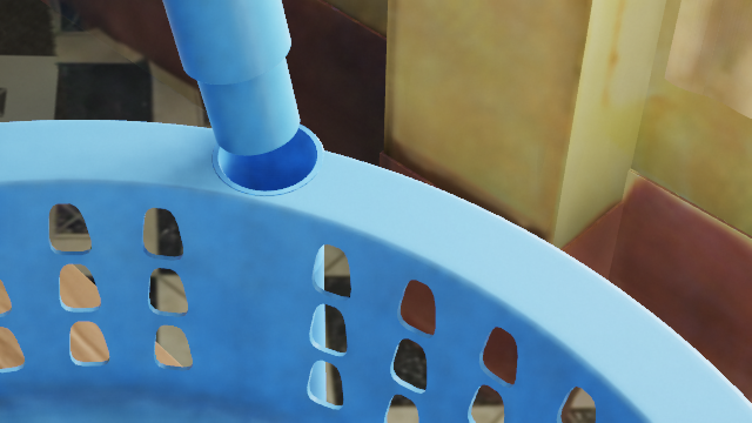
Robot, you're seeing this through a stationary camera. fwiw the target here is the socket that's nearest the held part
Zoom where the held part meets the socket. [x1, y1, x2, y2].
[140, 0, 420, 280]
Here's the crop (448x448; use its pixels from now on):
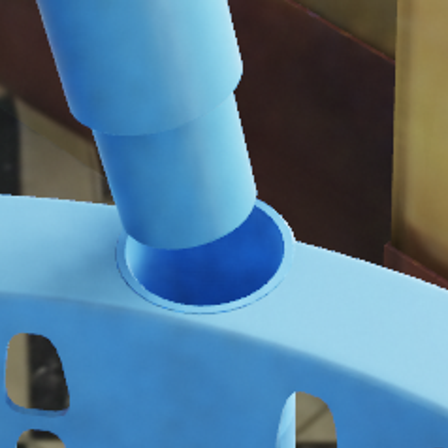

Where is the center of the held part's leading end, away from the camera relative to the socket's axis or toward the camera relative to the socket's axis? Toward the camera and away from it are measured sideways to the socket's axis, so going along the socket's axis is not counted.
Away

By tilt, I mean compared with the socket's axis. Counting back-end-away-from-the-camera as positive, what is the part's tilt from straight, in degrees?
9.7 degrees

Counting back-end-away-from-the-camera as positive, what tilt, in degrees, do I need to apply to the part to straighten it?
-9.7 degrees

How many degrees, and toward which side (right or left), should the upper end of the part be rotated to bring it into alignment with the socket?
9.8° to the right

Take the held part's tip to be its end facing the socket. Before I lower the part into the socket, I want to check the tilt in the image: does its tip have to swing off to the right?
No

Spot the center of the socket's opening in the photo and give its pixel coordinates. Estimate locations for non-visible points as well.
(205, 248)

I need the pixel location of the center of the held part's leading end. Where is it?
(189, 209)

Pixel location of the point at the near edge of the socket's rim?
(208, 304)

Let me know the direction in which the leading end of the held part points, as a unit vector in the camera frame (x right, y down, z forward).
[0.17, 0.77, 0.61]

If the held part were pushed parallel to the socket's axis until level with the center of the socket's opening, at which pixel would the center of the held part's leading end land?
(191, 240)
